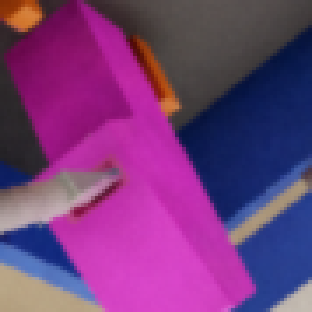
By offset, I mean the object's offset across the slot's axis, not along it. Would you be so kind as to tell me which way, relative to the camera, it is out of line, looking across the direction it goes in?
Toward the camera

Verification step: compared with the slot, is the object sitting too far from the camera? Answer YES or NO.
NO

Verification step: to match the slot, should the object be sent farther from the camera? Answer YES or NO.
YES
